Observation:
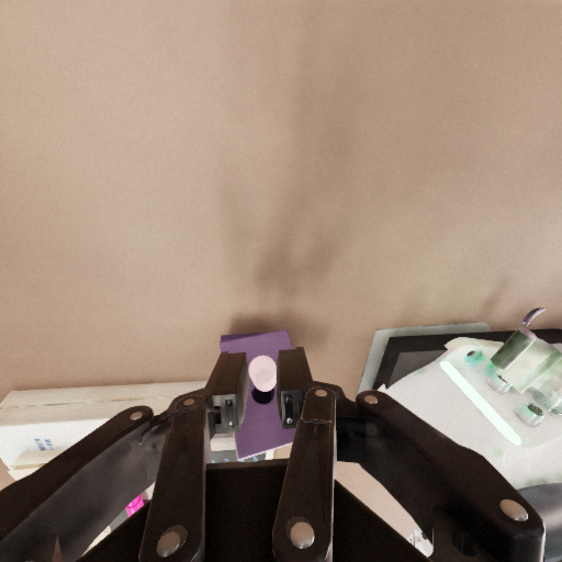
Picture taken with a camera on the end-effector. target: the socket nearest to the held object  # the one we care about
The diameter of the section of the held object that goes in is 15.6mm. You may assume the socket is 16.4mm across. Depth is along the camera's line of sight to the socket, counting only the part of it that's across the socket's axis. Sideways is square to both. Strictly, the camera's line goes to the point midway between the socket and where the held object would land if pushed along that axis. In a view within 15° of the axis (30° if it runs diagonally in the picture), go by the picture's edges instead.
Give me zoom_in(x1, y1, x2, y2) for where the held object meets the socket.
zoom_in(210, 330, 320, 440)
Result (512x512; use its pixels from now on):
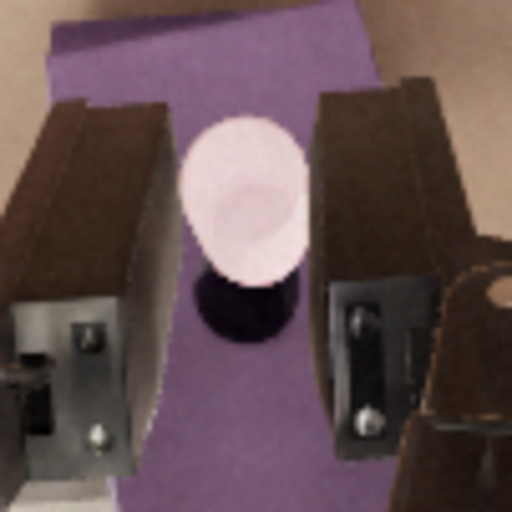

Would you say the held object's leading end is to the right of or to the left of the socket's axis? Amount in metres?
0.0021 m left

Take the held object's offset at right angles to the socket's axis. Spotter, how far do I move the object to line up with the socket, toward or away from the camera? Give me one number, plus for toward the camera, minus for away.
+2.5 mm

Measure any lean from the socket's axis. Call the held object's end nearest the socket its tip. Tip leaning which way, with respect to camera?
Away from the camera.

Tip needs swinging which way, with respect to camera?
Toward the camera.

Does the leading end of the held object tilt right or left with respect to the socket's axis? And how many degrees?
6° right
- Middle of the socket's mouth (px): x=247, y=286
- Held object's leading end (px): x=256, y=227
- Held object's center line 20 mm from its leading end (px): x=248, y=199
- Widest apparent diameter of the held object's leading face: 115 px
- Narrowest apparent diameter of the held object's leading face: 107 px
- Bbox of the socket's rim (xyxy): [193, 231, 300, 344]
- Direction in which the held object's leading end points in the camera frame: [0.00, 0.48, 0.88]
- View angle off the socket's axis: 15°
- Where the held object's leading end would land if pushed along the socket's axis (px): x=241, y=265
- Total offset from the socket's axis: 0.0033 m
